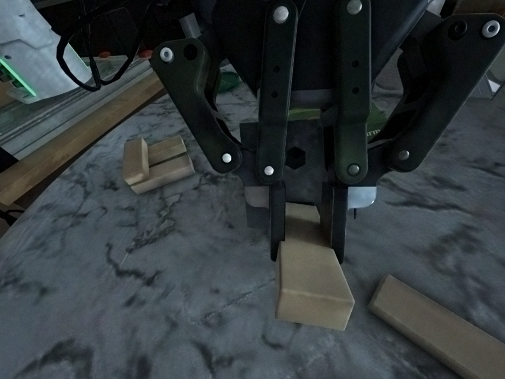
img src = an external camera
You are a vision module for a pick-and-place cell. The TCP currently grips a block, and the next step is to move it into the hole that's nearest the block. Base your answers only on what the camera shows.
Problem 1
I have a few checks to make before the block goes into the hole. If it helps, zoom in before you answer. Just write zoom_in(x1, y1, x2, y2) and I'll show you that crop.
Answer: zoom_in(220, 150, 400, 330)
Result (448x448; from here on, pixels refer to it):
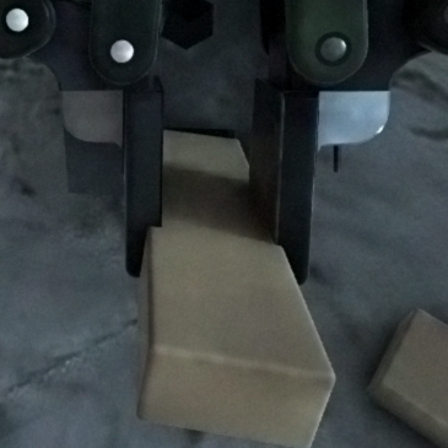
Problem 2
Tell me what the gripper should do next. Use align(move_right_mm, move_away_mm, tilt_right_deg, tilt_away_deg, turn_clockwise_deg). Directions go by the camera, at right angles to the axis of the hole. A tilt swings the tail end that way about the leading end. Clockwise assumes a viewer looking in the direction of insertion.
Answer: align(-0.7, 0.1, -6, -1, -9)
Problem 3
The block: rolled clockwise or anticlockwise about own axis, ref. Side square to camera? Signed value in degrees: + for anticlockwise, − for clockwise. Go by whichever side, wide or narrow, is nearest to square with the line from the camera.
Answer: -19
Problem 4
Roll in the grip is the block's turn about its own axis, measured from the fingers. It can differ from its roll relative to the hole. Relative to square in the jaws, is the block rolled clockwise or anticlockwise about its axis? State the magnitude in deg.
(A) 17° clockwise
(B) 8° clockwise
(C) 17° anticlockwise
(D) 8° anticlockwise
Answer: B
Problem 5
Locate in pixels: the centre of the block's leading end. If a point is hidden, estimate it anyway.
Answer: [187, 156]
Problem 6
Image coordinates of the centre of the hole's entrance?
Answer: [185, 153]
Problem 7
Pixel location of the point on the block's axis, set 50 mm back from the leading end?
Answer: [210, 278]
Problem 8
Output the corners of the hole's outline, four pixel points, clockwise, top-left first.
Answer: [138, 126], [235, 129], [233, 180], [139, 175]
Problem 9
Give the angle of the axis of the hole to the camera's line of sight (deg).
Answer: 25°
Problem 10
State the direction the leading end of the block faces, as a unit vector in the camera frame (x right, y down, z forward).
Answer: [0.11, -0.35, 0.93]
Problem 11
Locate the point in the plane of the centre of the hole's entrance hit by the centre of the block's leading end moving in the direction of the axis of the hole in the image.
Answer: [188, 153]
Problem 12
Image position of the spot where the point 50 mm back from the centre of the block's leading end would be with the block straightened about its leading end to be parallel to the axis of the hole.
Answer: [179, 272]
